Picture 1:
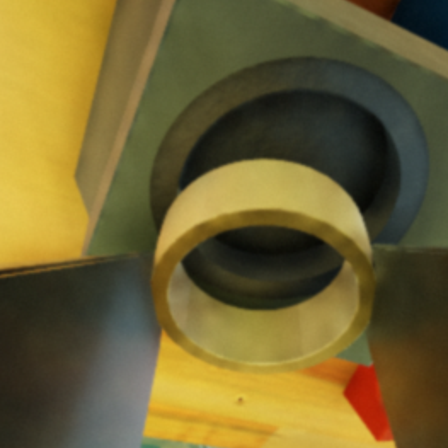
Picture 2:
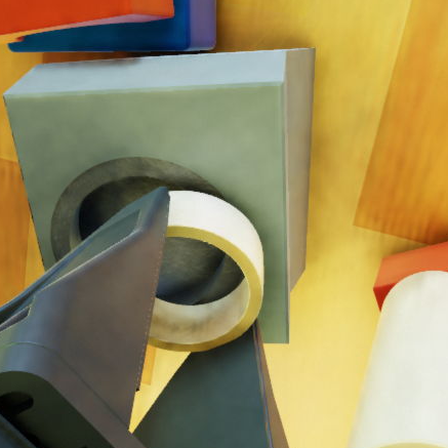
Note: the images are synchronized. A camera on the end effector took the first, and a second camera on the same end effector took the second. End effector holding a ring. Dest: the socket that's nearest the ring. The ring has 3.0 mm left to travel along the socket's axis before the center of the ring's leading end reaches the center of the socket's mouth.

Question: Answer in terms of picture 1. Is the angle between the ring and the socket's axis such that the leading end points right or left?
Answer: Right
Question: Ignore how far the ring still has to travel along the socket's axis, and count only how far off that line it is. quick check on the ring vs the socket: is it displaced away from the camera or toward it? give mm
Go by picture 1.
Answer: away from the camera, 8.3 mm
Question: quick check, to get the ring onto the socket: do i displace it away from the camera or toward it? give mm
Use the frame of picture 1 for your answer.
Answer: toward the camera, 8.3 mm
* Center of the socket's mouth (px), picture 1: (289, 198)
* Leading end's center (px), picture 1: (262, 249)
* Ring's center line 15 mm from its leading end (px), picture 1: (262, 302)
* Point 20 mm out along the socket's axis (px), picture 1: (306, 266)
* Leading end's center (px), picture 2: (185, 256)
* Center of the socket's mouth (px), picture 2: (146, 248)
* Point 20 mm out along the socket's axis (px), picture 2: (130, 291)
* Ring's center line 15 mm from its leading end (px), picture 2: (180, 293)
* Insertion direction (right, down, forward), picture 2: [0.13, -0.53, 0.84]
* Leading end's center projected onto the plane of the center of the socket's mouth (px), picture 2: (187, 250)
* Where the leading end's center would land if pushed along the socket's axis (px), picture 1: (260, 240)
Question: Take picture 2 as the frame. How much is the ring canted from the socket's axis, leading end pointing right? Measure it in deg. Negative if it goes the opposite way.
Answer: -4
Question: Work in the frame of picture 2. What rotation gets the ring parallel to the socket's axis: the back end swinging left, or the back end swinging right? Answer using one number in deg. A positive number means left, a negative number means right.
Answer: 4
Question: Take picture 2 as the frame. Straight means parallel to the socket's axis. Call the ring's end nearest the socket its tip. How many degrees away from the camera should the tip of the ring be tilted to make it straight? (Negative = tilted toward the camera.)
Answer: 4°
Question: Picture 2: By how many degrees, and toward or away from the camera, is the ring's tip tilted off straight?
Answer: 4 degrees, toward the camera.
